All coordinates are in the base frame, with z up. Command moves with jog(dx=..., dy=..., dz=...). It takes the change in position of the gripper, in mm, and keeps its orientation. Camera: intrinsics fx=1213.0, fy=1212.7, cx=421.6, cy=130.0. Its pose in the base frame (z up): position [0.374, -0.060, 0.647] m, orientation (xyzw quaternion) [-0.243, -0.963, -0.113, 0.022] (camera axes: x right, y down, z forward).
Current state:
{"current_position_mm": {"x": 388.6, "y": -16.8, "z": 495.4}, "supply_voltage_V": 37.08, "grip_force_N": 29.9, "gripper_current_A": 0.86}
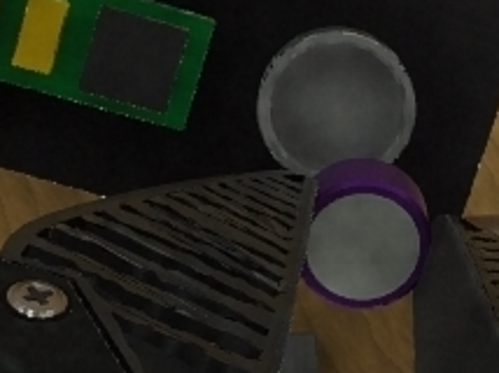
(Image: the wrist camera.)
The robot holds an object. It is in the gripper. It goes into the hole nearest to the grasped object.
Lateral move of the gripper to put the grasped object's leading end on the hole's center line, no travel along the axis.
jog(dx=-3.4, dy=-12.1, dz=0.0)

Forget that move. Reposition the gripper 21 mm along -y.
jog(dx=0.0, dy=-21.0, dz=0.0)
